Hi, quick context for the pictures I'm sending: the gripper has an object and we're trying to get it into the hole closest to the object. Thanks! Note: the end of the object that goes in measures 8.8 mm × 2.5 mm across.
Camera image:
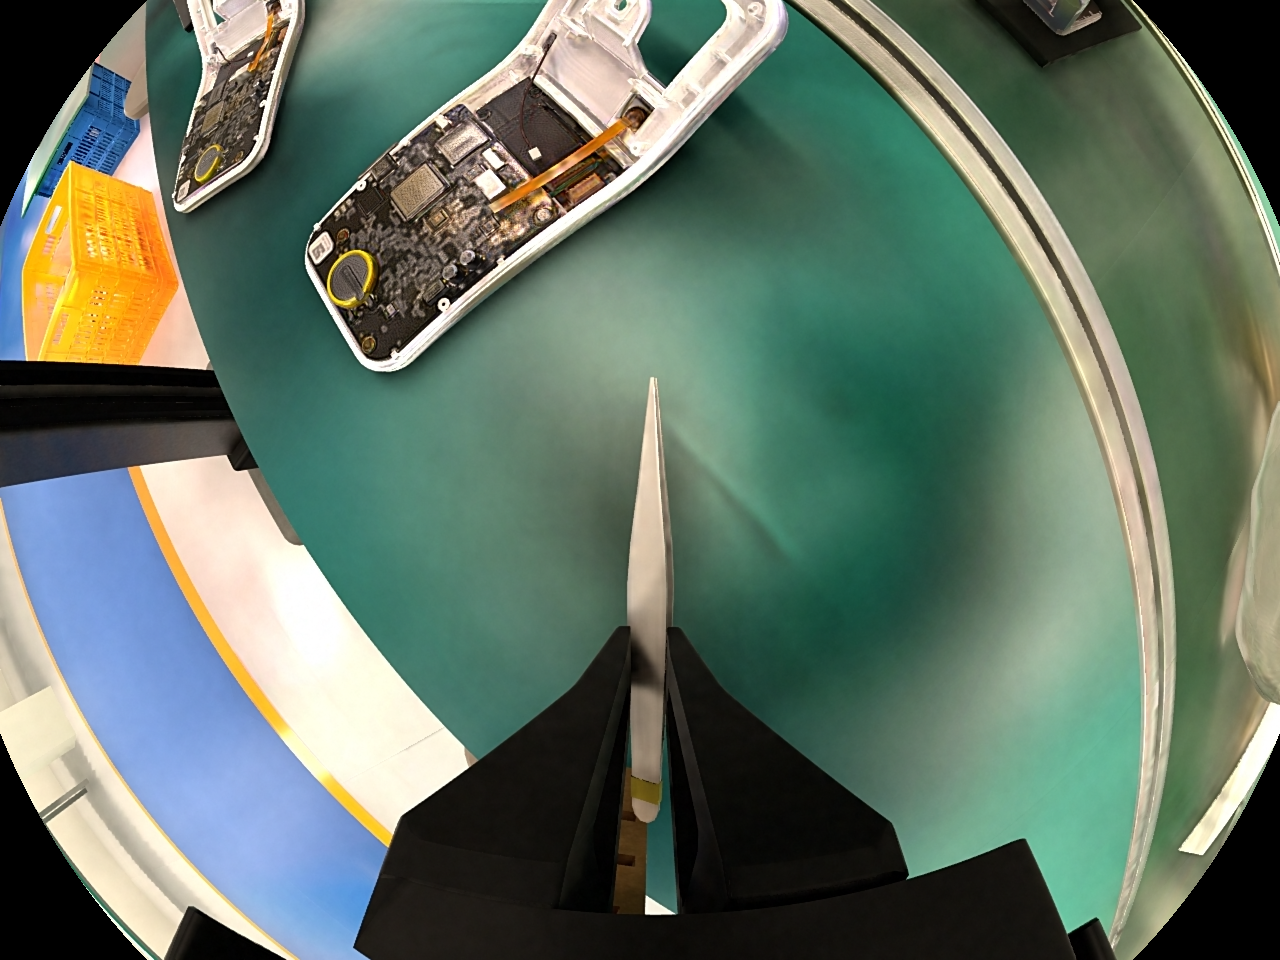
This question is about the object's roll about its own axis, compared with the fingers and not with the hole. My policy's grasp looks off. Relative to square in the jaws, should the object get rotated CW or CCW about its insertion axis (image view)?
CCW
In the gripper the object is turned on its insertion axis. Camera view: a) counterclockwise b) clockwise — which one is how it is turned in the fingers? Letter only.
b
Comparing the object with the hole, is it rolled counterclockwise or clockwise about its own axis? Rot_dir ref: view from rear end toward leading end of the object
Clockwise
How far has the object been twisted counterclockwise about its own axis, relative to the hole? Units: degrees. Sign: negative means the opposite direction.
-23.4
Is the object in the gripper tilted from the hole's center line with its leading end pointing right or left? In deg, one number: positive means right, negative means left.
11.2
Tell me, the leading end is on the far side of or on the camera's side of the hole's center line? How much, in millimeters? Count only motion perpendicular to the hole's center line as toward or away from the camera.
Far side, 5.5 mm
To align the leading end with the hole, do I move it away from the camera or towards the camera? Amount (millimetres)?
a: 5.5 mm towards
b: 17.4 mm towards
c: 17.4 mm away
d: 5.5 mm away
a
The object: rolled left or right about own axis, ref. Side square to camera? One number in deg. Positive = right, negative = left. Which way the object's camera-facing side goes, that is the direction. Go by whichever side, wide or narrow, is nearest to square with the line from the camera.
-24.1
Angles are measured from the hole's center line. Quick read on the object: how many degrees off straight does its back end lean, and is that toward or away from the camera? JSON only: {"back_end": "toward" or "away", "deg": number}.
{"back_end": "toward", "deg": 3.5}
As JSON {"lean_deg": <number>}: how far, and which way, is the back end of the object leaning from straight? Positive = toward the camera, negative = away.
{"lean_deg": 3.5}
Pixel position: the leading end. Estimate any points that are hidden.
(645, 819)
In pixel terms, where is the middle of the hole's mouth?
(617, 858)
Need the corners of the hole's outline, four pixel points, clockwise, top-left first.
(601, 850), (635, 855), (635, 866), (599, 861)
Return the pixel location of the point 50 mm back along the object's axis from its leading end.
(646, 690)
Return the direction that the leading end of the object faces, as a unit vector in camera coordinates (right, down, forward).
[0.00, 0.99, 0.14]
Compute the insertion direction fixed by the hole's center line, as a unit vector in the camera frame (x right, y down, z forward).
[-0.20, 0.97, 0.12]
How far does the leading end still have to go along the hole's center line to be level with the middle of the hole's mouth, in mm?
16.8 mm
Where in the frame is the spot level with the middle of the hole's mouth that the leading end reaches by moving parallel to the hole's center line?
(634, 850)
